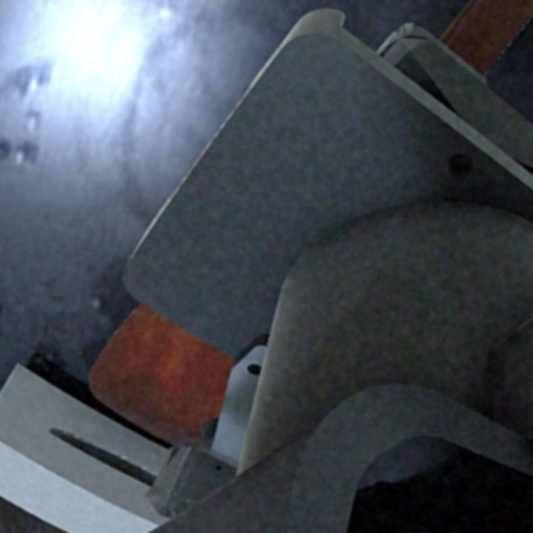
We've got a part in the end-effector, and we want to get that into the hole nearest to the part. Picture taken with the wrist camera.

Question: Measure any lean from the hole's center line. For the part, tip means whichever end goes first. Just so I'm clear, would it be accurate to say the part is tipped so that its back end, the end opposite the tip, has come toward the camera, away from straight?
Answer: No
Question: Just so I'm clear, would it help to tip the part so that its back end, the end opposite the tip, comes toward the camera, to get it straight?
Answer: Yes
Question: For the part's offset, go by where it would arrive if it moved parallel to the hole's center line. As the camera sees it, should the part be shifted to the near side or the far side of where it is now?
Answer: the near side
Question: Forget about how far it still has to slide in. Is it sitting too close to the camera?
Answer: No
